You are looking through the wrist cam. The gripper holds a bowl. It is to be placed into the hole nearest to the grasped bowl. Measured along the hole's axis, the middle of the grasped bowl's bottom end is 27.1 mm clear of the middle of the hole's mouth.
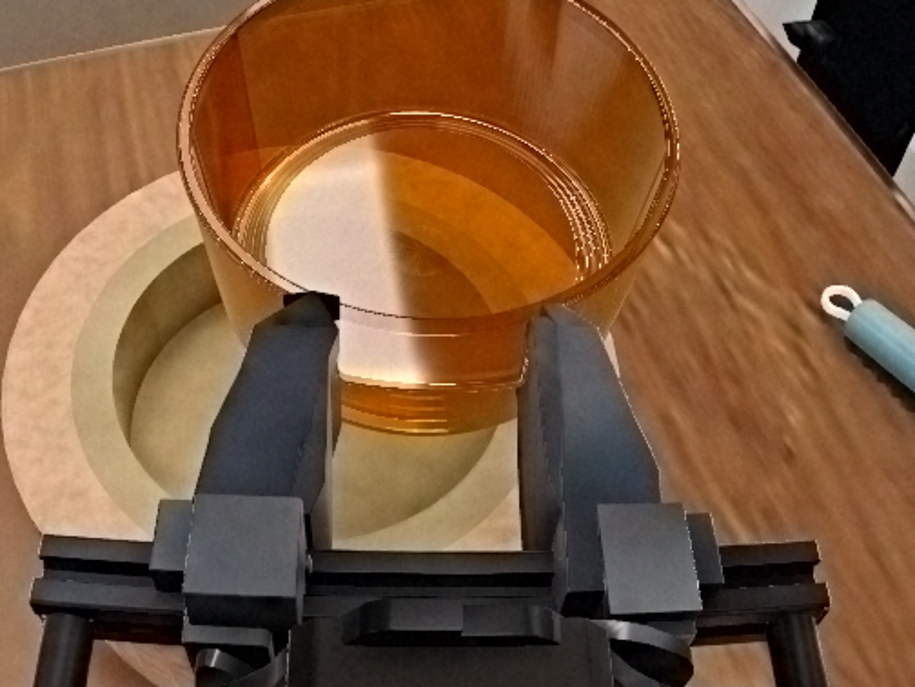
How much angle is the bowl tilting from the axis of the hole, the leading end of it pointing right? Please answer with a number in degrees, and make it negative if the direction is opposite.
1
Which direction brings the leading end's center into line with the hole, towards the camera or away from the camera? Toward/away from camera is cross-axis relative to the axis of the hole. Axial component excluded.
Towards
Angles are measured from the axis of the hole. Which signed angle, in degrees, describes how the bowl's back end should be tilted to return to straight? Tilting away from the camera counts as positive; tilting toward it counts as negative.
+5°
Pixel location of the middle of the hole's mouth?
x=308, y=361
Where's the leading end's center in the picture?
x=420, y=256
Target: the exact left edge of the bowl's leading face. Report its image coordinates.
x=219, y=254
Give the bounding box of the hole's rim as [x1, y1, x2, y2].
[112, 215, 507, 541]
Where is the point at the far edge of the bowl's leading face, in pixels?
x=417, y=109
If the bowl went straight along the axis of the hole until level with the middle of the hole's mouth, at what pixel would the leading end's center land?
x=414, y=339
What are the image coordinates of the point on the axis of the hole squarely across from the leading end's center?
x=304, y=280
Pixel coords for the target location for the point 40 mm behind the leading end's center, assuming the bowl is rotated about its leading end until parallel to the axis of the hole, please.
x=433, y=101
